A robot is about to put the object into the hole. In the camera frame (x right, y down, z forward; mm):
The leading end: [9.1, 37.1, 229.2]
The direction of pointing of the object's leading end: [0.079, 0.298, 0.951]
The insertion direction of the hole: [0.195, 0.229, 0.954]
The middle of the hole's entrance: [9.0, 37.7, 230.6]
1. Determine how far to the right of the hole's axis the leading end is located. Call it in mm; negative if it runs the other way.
0.4
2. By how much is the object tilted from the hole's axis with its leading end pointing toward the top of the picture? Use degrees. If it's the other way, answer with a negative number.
-4
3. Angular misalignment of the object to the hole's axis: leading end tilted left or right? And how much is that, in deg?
7 degrees left
